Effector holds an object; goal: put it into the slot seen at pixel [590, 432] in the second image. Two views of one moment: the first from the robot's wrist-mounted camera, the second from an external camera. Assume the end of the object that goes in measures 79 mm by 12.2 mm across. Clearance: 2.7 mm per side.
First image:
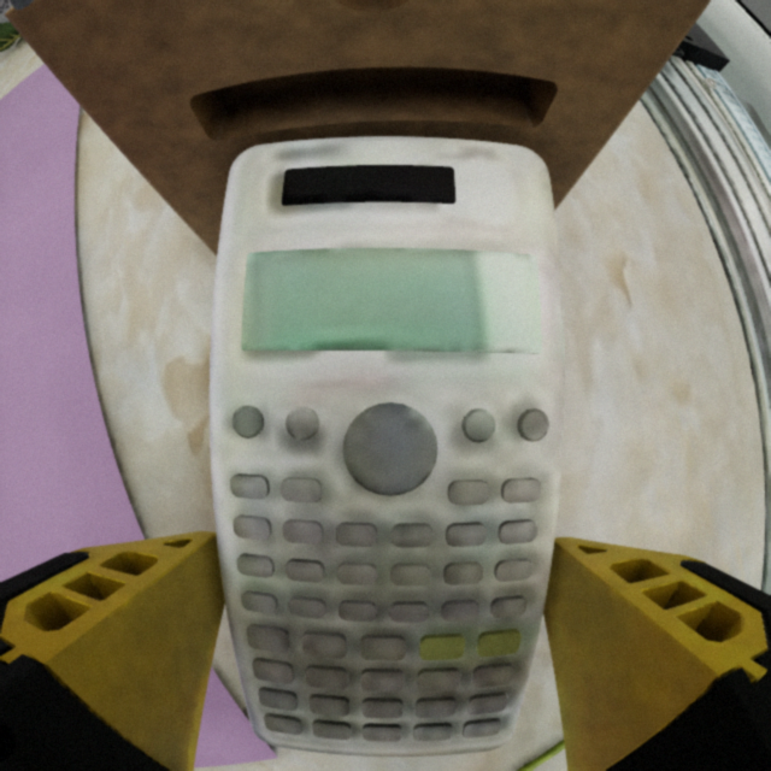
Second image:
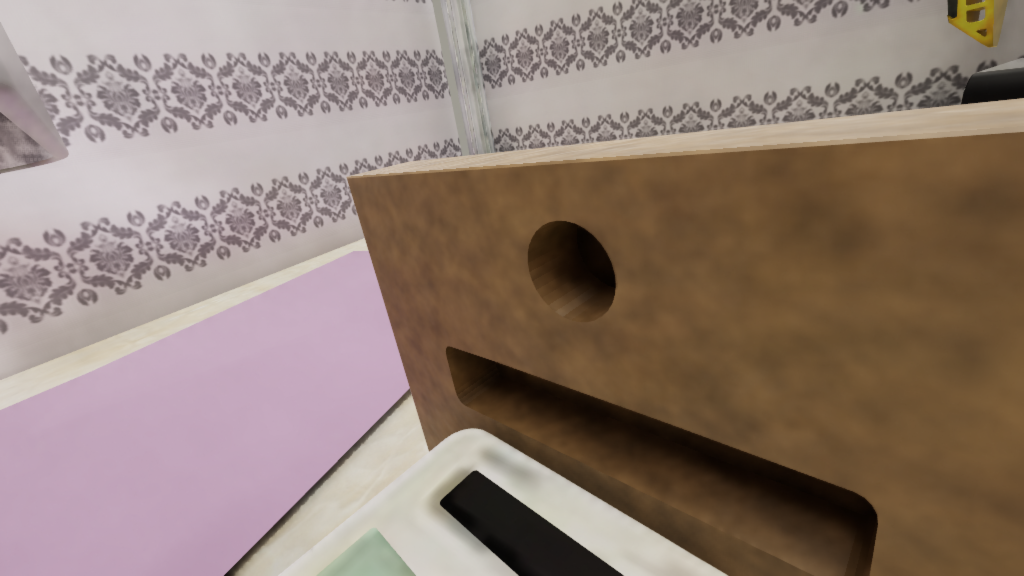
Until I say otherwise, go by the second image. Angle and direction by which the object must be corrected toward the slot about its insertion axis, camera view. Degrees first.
1.6° clockwise
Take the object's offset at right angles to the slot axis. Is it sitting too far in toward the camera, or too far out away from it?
Too far out away from it
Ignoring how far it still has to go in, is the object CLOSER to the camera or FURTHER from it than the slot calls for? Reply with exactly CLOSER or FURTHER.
FURTHER
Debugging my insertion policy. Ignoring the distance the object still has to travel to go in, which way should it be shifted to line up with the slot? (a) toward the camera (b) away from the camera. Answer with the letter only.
a
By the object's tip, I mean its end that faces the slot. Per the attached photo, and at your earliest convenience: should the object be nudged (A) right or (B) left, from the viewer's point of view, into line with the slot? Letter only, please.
B
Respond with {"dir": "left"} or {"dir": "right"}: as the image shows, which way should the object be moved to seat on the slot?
{"dir": "left"}
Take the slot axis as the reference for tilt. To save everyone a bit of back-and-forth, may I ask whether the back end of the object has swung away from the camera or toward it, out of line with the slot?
Away
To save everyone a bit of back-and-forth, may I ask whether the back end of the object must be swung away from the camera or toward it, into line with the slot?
Toward
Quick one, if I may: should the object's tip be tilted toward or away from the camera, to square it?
Away
